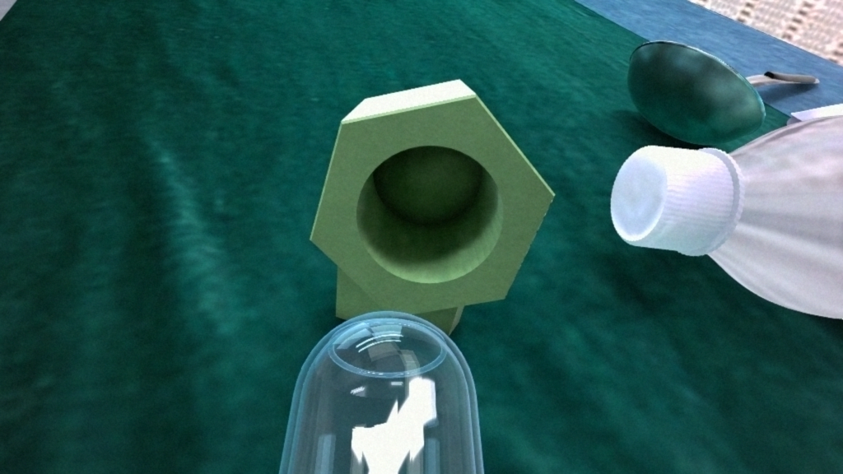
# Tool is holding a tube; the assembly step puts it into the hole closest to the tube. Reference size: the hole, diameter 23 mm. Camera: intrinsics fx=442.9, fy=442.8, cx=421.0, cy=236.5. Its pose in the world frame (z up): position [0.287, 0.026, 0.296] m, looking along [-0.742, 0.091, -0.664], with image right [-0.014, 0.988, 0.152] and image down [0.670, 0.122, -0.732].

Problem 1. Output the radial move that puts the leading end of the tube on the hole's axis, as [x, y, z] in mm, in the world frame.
[-1.8, 4.3, 5.7]
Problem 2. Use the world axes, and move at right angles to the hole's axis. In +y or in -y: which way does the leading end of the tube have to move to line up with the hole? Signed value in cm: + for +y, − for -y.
0.4
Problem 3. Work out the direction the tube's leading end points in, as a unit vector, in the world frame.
[-0.99, -0.04, 0.10]
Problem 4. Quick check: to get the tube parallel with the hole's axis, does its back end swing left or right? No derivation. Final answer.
Left
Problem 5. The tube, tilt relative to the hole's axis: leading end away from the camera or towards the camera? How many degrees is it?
Towards, 25°
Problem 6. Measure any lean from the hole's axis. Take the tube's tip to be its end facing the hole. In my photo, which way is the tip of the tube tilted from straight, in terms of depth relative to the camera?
Toward the camera
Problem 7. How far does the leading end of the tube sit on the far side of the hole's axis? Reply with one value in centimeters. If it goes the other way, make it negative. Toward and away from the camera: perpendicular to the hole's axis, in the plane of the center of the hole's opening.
0.6
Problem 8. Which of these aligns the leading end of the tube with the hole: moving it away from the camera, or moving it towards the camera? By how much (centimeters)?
Towards, 0.6 cm
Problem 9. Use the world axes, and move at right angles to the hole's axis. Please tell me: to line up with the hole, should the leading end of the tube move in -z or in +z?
+z
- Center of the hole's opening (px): [429, 218]
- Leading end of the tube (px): [388, 323]
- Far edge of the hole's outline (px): [426, 283]
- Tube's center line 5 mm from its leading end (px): [387, 362]
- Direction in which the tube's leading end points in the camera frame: [-0.01, -0.75, 0.66]
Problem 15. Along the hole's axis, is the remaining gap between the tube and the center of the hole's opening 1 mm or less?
No
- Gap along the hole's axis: 2.1 cm
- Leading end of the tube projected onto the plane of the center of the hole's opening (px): [397, 249]
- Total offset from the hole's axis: 0.7 cm
